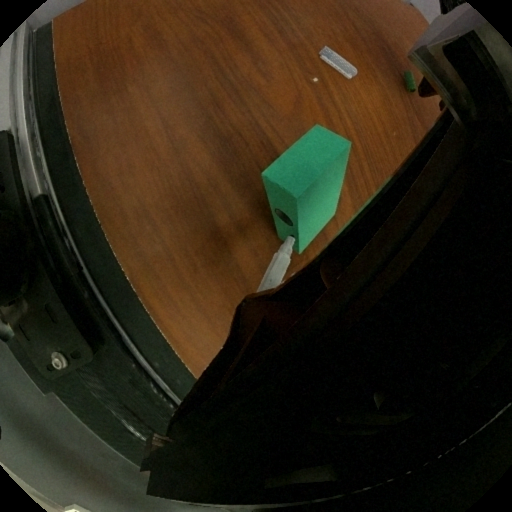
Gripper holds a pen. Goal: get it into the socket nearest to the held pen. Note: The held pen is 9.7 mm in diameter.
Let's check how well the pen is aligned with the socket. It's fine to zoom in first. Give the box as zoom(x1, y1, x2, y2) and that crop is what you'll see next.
zoom(240, 200, 360, 320)
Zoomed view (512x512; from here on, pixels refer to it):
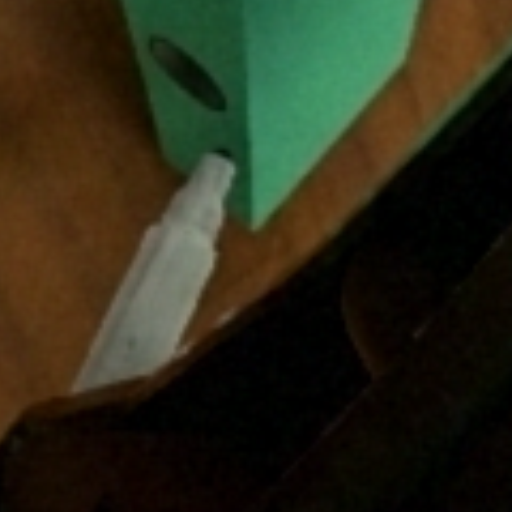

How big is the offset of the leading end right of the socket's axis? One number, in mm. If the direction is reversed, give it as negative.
10.7

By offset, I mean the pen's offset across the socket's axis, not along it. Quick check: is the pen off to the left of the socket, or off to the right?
It's off to the right.

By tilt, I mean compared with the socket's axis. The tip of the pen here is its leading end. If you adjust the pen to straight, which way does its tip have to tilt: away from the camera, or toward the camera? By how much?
Toward the camera, 12 degrees

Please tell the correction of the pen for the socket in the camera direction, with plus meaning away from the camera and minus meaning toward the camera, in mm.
-6.0 mm

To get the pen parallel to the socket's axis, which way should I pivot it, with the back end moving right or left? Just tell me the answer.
left

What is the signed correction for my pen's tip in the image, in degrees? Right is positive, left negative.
16°

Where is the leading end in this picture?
(225,149)

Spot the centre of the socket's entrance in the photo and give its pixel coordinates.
(187,74)

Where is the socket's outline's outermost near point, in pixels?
(195,62)

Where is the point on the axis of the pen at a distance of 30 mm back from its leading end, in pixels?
(136,341)

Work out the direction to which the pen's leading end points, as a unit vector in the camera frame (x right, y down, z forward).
[0.43, -0.85, 0.29]

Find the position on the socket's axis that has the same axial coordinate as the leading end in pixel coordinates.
(175,87)

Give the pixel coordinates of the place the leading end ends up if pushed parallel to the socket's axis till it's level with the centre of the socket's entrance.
(236,136)
